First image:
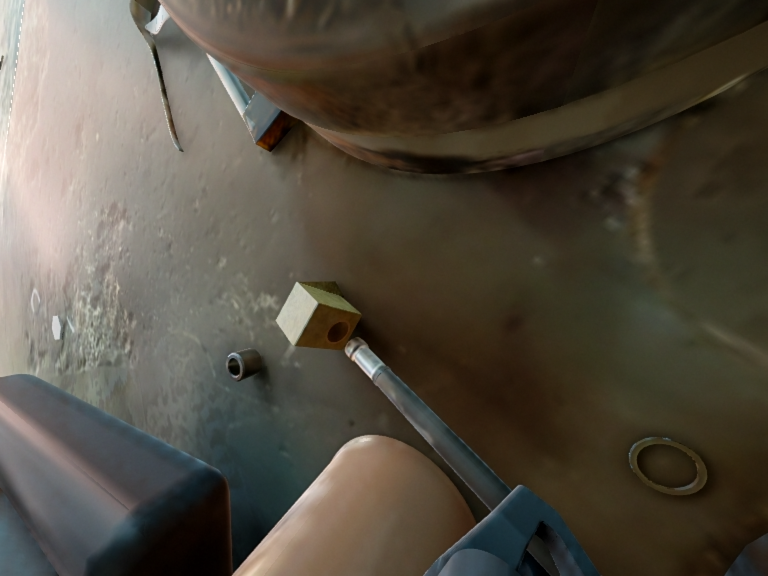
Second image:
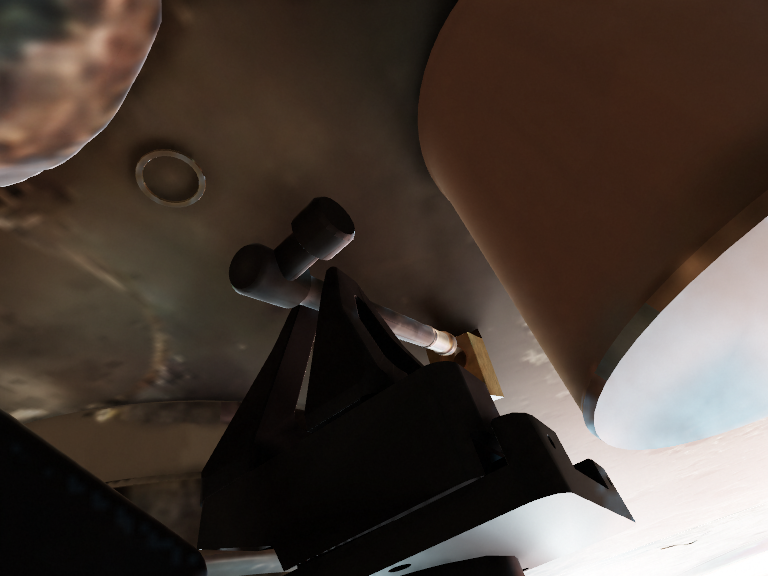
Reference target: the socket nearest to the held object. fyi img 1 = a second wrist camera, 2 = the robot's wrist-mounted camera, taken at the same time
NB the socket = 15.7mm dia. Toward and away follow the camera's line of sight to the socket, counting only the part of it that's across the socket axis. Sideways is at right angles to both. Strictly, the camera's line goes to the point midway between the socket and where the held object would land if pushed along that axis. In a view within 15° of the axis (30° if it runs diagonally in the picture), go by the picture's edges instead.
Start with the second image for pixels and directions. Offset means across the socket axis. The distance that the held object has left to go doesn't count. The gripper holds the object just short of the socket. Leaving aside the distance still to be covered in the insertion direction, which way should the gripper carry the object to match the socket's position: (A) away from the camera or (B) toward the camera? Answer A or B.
B

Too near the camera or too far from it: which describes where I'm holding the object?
Too far from it.

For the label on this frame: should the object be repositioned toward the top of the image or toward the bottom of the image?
Bottom

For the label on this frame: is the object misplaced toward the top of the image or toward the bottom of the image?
Top

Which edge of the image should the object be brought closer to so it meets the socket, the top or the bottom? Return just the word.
bottom
